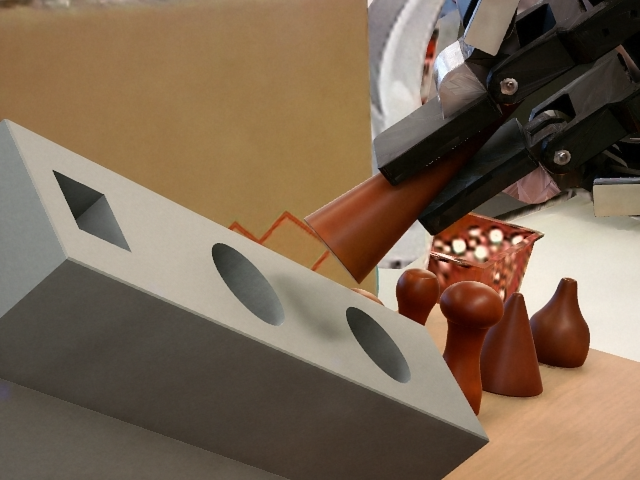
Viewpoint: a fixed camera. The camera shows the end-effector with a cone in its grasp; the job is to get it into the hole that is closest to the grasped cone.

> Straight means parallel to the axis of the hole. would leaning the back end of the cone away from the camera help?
no
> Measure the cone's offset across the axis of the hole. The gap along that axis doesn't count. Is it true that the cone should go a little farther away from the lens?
No
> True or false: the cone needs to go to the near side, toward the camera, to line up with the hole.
True
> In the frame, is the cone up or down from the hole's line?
It's down from the line in the frame.
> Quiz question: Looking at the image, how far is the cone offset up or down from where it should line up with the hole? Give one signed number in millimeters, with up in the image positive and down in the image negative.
-8.2 mm
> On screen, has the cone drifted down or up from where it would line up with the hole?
Down
